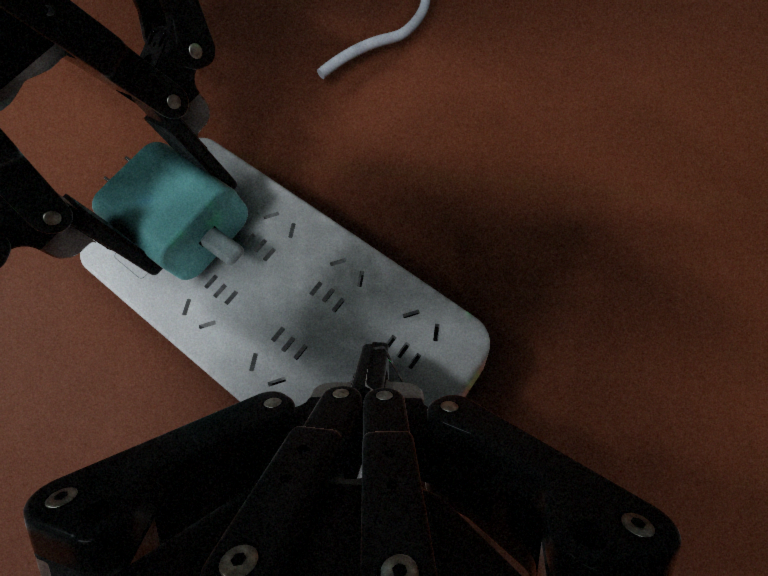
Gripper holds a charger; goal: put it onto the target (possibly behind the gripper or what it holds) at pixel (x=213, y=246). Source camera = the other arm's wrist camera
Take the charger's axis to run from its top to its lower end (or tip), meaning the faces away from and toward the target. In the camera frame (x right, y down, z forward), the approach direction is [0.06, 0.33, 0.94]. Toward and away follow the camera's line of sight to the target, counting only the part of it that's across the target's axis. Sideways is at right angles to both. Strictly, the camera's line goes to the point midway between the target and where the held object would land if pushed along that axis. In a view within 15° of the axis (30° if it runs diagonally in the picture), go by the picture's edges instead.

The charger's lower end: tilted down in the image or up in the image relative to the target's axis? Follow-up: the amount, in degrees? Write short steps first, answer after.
Lower end at (191, 226)
20 mm back along its center line: (166, 204)
If it were straight, that would be at (166, 204)
The difference has a component of 0.3 px down in the image
At about 2.44 px/mm, that's 0.3 / 2.44 = 0.1 mm
Its top leans asin(0.1 / 20) = 0° that way
So: 0°
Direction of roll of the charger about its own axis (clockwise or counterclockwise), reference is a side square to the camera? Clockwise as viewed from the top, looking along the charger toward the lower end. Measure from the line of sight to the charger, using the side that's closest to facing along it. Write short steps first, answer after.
Across its lower end, its midline runs from (164, 254) to (216, 199)
Square to the camera, that would run from (162, 252) to (218, 201)
So it's rolled about 5° counterclockwise
So: counterclockwise
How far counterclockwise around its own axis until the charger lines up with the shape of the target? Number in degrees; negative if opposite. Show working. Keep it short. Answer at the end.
Across its lower end, its midline runs from (164, 254) to (216, 199)
Matched to the target, that would run from (164, 254) to (216, 199)
So it's rolled about 0°
So: 0
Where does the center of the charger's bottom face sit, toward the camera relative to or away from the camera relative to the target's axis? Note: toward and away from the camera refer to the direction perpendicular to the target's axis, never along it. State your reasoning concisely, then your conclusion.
Lower end at (191, 226), target at (213, 246)
Gap along the axis ≈ 3.1 mm
Pushed straight on, it lands at (194, 229)
Its miss has a component of 25.3 px away from the camera
Scale that way ≈ 1.83 px/mm
Offset = 25.3 / 1.83 = 13.8 mm
So: away
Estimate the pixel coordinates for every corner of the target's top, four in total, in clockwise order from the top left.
(67, 253), (196, 128), (363, 239), (234, 397)
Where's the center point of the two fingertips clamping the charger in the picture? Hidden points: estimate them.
(191, 225)
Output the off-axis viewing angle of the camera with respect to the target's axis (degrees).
36
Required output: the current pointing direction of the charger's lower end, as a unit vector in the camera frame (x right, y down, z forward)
[0.06, 0.32, 0.95]
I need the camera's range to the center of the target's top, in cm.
20.7 cm
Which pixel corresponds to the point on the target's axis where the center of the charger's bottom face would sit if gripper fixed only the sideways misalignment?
(210, 243)
